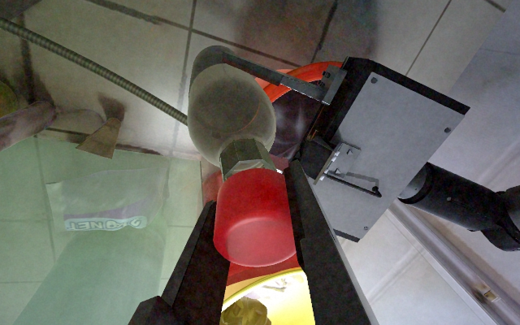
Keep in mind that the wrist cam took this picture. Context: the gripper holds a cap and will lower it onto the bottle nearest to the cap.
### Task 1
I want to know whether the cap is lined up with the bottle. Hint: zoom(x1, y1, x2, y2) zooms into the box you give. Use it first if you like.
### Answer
zoom(190, 150, 340, 300)
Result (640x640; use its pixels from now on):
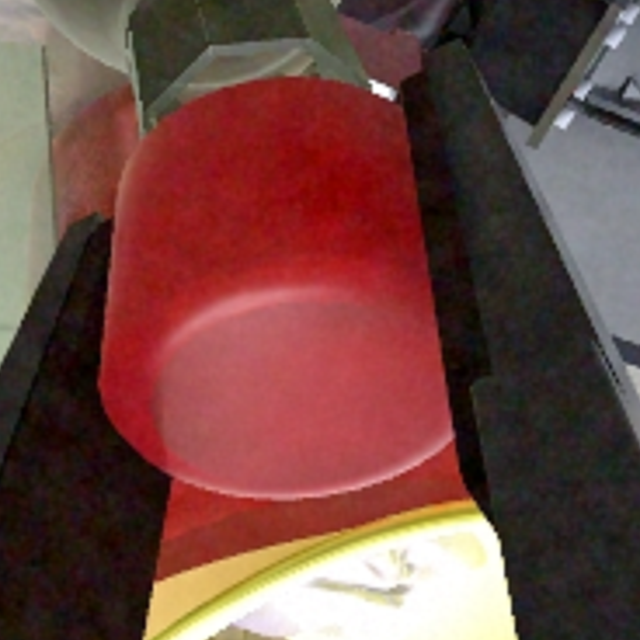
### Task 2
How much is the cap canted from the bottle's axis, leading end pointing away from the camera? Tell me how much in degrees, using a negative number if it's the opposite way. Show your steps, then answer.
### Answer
If it were straight, the cap would be seen about 43° from end-on
It's seen about 44° from end-on
Its tail end leans 44 - 43 = 1° further from the camera, so its leading end points nearer to the camera
=> -1
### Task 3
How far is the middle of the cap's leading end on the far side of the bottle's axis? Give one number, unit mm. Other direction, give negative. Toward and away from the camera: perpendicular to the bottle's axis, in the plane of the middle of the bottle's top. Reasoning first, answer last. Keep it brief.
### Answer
Leading end at [283, 194], bottle at [259, 137]
Gap along the axis ≈ 11.1 mm
Pushed straight on, it lands at [261, 126]
Its miss has a component of 10.7 px nearer to the camera
Scale that way ≈ 7.39 px/mm
Offset = 10.7 / 7.39 = 1.4 mm
=> -1.4
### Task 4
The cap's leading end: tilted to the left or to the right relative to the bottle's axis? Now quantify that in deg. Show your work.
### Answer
Leading end at [283, 194]
20 mm back along its center line: [300, 370]
If it were straight, that would be at [335, 358]
The difference has a component of 37.4 px to the left
At about 12.6 px/mm, that's 37.4 / 12.6 = 3.0 mm
Its tail end leans asin(3.0 / 20) = 9° that way, so its leading end points to the right
=> Right, 9°
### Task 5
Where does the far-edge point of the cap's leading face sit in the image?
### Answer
[315, 296]
